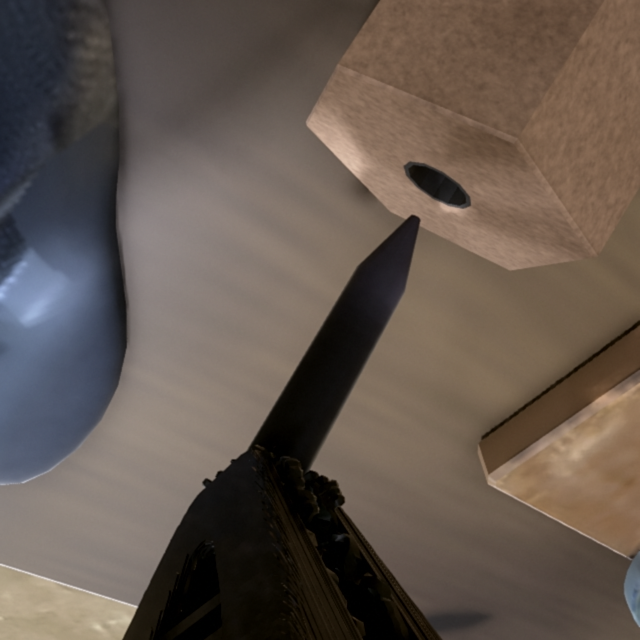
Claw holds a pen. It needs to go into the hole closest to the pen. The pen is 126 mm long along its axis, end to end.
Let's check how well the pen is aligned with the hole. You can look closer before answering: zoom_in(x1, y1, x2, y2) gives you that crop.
zoom_in(320, 120, 610, 410)
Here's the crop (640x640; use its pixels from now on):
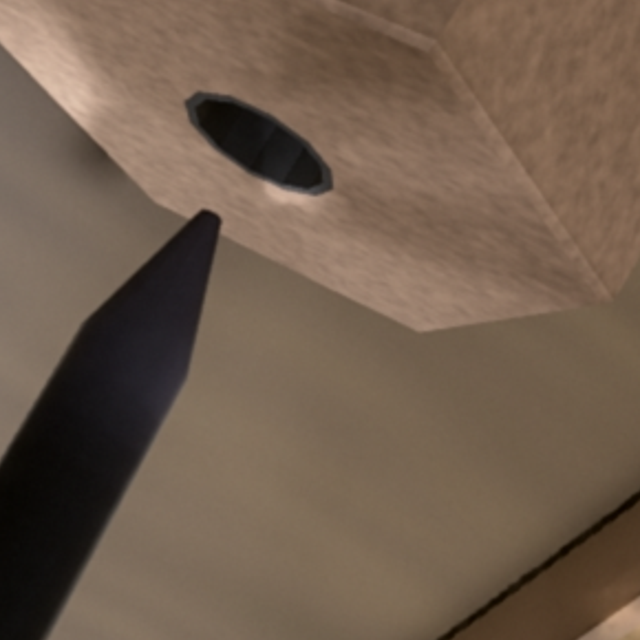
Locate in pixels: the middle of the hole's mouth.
(258, 145)
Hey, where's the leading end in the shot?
(210, 216)
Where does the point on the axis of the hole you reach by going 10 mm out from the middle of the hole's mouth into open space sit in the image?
(188, 254)
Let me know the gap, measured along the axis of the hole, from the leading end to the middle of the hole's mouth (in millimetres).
5.8
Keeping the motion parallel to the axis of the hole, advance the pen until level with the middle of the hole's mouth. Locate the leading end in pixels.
(250, 154)
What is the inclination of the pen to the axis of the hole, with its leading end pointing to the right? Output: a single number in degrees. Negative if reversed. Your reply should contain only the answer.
-3
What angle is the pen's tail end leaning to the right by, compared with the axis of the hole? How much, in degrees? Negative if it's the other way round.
3
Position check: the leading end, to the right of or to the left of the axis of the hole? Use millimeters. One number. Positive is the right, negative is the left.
-0.1
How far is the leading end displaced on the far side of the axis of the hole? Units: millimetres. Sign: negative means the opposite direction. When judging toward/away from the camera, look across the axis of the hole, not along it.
2.5
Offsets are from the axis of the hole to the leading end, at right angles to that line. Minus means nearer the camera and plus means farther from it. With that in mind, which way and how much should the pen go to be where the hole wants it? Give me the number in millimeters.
-2.5 mm
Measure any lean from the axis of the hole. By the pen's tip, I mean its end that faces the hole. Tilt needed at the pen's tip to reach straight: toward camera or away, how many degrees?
Toward, 8°
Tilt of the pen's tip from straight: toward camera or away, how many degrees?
Away, 8°
